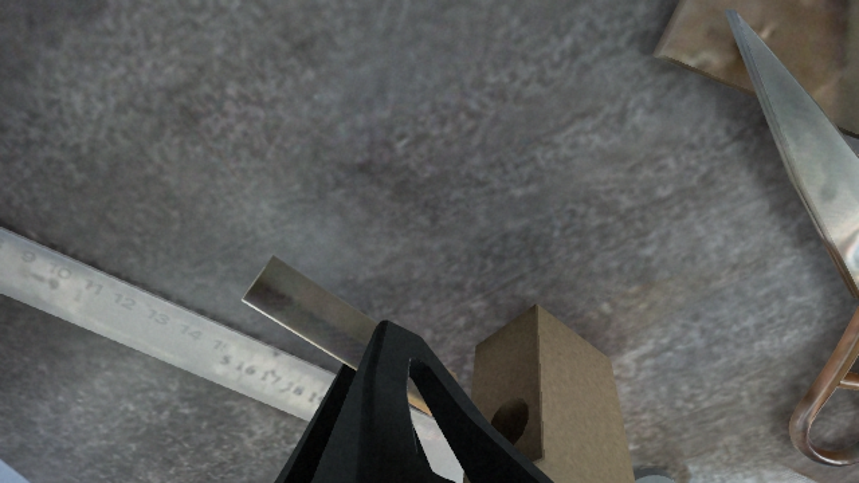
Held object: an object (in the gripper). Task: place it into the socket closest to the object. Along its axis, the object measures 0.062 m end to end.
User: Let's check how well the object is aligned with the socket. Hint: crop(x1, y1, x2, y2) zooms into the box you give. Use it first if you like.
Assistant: crop(320, 153, 650, 483)
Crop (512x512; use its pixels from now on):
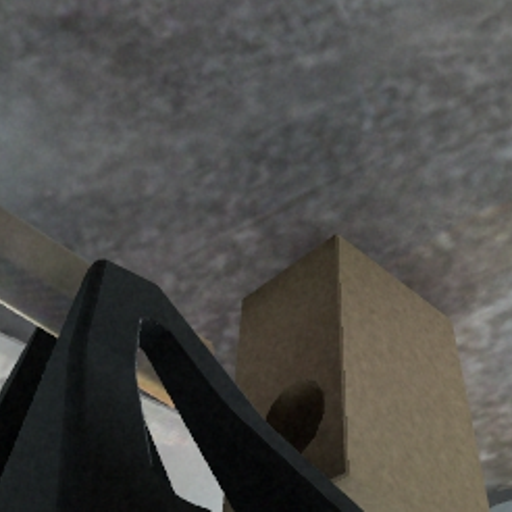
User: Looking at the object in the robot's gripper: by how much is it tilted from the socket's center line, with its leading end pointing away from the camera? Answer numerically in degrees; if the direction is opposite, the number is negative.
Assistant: 0
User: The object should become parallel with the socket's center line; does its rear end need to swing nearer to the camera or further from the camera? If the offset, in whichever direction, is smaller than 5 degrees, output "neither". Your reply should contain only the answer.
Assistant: neither
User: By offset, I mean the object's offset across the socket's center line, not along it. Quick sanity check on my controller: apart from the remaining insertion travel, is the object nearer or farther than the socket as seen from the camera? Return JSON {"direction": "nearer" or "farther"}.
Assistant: {"direction": "farther"}
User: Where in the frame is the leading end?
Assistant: (190, 374)
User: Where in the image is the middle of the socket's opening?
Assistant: (292, 420)
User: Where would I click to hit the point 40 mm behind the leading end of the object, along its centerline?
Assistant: (13, 263)
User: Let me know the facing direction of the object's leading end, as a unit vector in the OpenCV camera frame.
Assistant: [0.78, 0.57, 0.27]
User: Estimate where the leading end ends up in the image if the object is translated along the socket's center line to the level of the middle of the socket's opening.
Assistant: (260, 419)
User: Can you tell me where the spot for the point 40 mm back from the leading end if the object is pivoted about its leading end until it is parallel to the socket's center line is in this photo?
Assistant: (15, 261)
